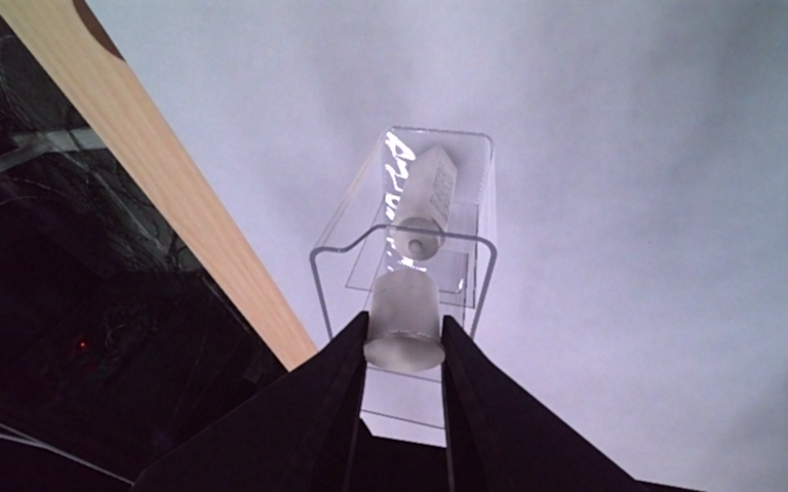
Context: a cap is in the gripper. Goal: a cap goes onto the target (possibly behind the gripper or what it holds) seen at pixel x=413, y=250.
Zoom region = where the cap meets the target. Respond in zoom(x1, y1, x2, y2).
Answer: zoom(330, 230, 480, 380)
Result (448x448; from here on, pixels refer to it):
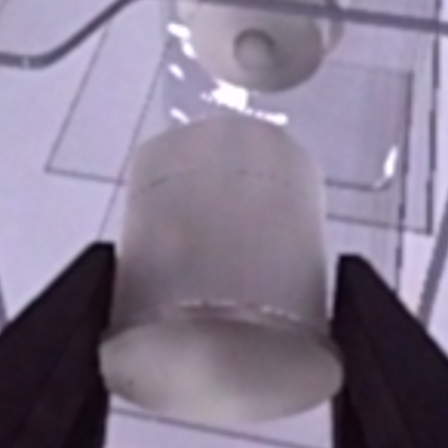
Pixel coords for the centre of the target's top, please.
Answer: (250, 62)
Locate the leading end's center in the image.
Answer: (225, 174)
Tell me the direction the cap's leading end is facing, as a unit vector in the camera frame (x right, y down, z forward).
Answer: [0.06, -0.74, 0.67]
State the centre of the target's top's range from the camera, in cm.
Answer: 13.4 cm
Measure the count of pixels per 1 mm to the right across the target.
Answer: 7.4
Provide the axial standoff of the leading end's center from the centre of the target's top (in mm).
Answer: 17.6 mm
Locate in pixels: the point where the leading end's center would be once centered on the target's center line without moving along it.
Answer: (225, 157)
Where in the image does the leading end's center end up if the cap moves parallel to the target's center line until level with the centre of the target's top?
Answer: (249, 79)
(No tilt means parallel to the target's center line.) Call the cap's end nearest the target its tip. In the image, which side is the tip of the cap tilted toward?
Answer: Left
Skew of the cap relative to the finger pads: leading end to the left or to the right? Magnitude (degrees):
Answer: 0°
